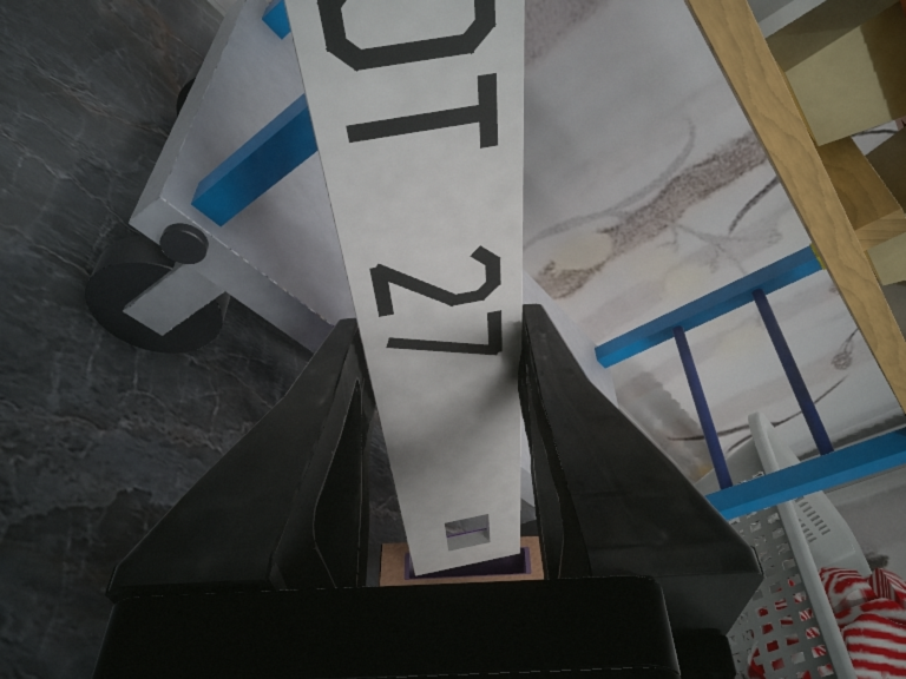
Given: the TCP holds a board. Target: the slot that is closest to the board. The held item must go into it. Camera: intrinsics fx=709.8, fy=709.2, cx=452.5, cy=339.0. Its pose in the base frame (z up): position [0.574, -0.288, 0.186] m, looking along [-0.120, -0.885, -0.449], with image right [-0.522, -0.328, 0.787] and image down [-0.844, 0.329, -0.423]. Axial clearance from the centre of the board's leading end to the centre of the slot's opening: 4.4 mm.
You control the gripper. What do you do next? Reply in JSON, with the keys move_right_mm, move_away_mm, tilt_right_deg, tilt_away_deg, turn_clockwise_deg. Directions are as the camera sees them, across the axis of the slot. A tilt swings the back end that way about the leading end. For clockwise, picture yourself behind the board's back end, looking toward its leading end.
{"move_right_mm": 0.0, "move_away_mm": 0.2, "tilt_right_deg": -1, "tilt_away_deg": -1, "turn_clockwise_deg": 10}

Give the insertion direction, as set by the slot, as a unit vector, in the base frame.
[-0.70, -0.45, -0.55]

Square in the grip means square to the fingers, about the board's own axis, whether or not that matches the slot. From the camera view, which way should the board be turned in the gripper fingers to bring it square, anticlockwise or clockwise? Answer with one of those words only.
clockwise

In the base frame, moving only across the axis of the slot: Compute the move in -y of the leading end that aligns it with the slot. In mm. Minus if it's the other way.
0

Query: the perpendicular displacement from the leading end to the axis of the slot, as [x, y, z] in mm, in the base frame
[0.1, -0.2, 0.0]

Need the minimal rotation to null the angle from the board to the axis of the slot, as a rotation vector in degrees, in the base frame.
[-1, 0, 1]
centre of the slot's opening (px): [467, 563]
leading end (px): [466, 557]
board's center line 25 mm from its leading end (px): [462, 517]
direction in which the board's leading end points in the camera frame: [0.06, 0.69, 0.72]
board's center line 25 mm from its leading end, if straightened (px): [461, 519]
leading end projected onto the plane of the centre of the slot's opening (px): [467, 563]
